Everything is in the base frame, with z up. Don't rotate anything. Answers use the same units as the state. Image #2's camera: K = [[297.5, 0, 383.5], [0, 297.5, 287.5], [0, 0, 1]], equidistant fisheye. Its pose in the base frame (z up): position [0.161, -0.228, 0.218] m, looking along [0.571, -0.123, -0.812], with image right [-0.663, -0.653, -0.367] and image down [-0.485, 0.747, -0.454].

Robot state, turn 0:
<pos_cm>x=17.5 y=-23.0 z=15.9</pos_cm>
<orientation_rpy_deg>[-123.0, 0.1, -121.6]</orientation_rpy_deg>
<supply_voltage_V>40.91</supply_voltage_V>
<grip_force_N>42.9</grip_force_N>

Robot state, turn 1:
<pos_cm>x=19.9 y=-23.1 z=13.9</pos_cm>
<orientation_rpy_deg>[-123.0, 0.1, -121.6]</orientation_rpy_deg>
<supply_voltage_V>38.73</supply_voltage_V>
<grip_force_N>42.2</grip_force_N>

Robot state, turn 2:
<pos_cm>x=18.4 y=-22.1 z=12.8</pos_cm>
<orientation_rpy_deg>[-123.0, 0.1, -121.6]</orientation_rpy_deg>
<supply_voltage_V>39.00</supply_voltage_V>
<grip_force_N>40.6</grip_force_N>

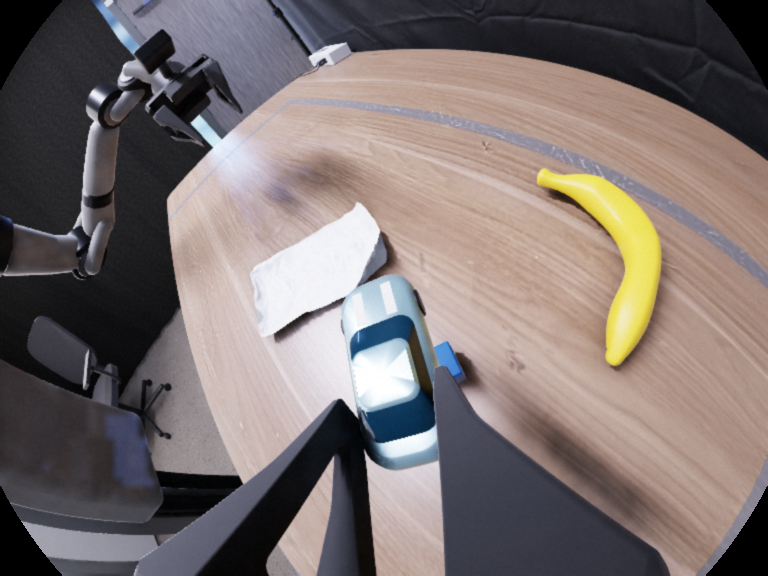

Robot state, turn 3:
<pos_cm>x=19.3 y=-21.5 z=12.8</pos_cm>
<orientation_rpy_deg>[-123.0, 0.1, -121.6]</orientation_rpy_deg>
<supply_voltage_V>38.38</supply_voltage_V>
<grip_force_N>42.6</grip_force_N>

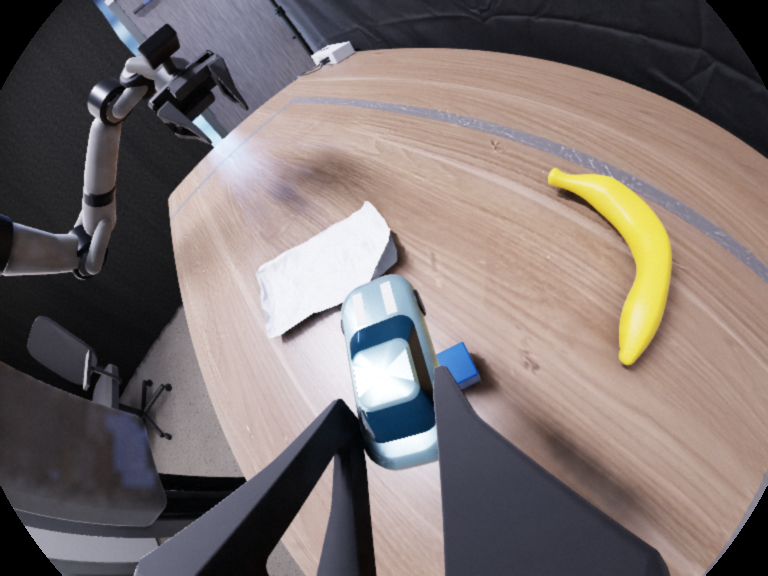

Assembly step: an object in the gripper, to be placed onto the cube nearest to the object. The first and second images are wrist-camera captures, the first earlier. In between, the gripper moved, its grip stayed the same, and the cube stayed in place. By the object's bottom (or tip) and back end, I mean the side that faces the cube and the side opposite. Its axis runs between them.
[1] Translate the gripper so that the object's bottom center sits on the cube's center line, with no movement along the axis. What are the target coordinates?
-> x=20.2 y=-23.6 z=12.8
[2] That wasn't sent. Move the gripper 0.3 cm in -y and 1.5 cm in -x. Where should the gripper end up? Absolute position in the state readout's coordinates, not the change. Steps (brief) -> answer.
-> Now at x=19.3 y=-21.5 z=12.8
Move by x=-1.5 y=-0.3 z=0.0
x: 19.3 - 1.5 = 17.8
y: -21.5 - 0.3 = -21.8
z: 12.8 + 0.0 = 12.8
So: x=17.8 y=-21.8 z=12.8
